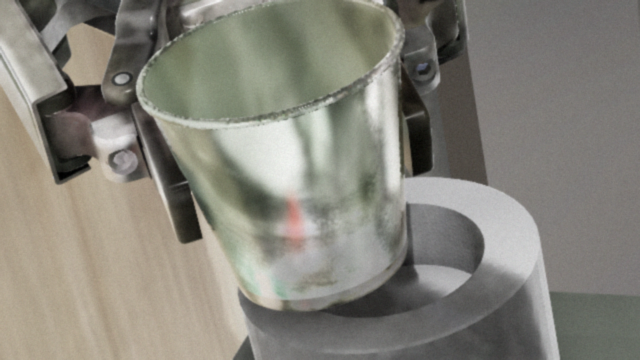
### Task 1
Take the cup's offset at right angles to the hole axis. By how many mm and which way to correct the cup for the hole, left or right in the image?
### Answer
17.1 mm right

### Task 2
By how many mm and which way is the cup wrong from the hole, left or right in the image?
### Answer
17.1 mm left

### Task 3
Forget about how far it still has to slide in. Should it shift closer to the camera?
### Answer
No

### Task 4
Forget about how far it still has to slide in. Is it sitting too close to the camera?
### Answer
Yes

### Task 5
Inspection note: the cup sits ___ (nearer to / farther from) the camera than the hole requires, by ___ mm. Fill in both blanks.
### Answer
Nearer to, 7.0 mm

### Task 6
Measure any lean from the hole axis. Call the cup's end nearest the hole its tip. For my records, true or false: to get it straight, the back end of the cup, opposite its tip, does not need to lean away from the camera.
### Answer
True
